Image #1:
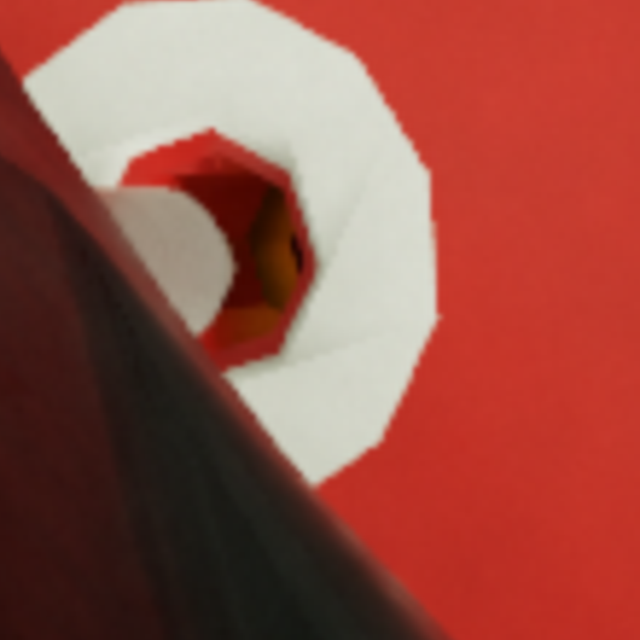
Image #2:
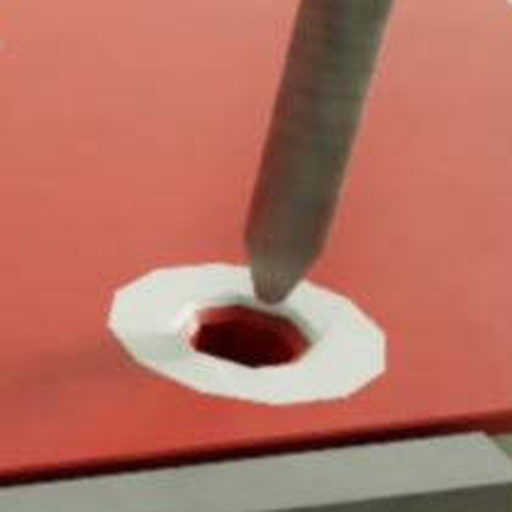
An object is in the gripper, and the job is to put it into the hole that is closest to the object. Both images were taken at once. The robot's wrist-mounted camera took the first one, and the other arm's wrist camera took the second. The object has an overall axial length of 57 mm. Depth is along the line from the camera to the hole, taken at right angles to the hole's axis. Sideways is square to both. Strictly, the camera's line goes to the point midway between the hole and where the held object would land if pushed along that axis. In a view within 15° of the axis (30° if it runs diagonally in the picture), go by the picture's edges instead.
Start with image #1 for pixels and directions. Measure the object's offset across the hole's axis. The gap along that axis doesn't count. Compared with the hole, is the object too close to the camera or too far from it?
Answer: Too close

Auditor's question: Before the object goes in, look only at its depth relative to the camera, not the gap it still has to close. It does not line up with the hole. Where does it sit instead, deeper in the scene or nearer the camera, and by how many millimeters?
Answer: Nearer the camera, 2 mm
